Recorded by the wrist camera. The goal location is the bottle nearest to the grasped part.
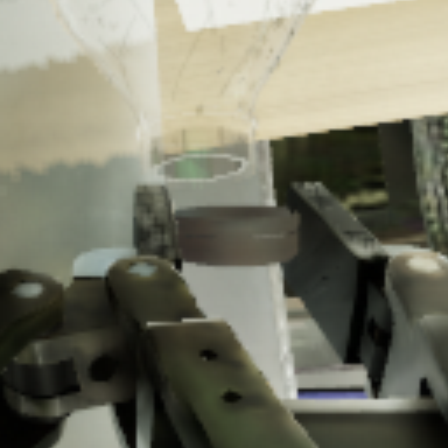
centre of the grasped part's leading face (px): [232, 211]
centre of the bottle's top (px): [198, 168]
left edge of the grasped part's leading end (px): [169, 212]
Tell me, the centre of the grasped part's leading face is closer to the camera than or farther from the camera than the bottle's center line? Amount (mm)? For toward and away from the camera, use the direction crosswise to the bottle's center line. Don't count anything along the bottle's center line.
Unclear from this view: somewhere between 4 mm closer and 8 mm farther. I'd look again from closer, or from another side.
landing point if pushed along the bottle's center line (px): [229, 169]
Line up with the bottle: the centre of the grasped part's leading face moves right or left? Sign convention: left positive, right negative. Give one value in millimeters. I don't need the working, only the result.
6
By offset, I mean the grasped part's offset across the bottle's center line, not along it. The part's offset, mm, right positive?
6 mm
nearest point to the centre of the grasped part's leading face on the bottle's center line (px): [202, 211]
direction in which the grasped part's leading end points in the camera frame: [-0.03, -1.00, -0.08]
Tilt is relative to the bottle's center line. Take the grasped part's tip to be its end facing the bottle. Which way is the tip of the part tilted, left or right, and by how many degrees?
Right, 4 degrees
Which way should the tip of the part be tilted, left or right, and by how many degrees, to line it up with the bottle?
Left, 4 degrees
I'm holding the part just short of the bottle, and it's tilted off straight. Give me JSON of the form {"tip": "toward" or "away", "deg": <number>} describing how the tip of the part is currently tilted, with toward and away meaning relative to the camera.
{"tip": "toward", "deg": 19}
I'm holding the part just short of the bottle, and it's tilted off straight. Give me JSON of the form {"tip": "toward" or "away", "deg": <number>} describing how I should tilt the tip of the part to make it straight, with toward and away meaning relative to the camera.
{"tip": "away", "deg": 19}
